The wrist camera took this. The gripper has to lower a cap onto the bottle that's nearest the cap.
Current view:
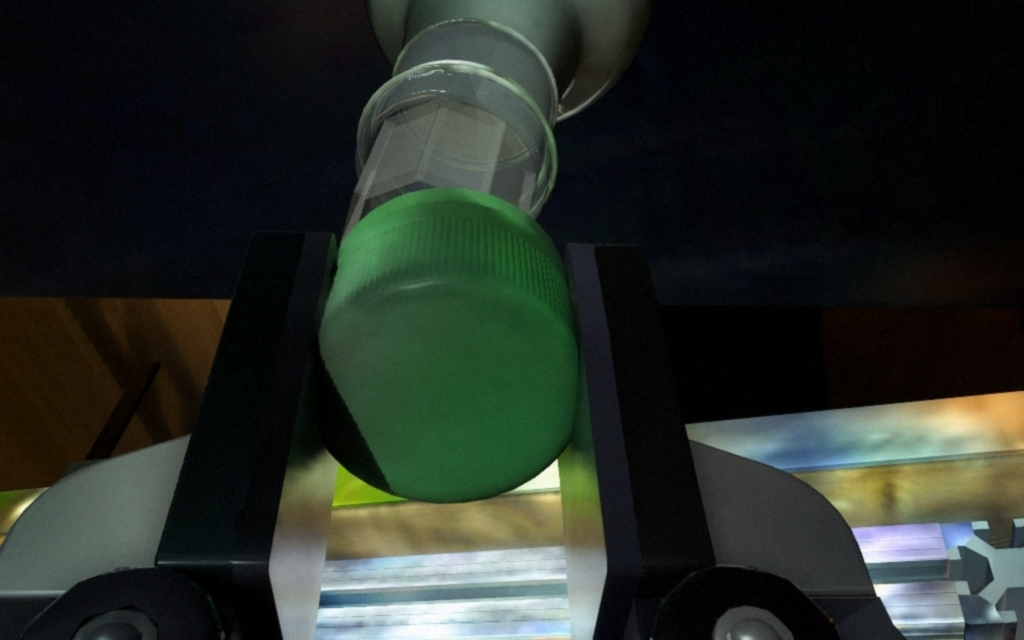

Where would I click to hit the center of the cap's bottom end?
[449, 296]
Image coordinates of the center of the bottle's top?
[429, 247]
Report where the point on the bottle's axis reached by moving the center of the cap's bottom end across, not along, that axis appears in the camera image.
[414, 295]
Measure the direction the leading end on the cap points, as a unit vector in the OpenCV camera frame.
[-0.05, -0.52, 0.85]
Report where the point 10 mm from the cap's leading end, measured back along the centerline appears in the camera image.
[448, 349]
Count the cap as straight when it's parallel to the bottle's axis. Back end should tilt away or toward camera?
away
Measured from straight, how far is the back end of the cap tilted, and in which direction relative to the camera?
14°, toward the camera
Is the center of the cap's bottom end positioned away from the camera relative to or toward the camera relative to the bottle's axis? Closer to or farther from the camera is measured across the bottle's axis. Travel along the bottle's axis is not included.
toward
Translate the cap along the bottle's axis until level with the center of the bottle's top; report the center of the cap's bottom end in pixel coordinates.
[461, 248]
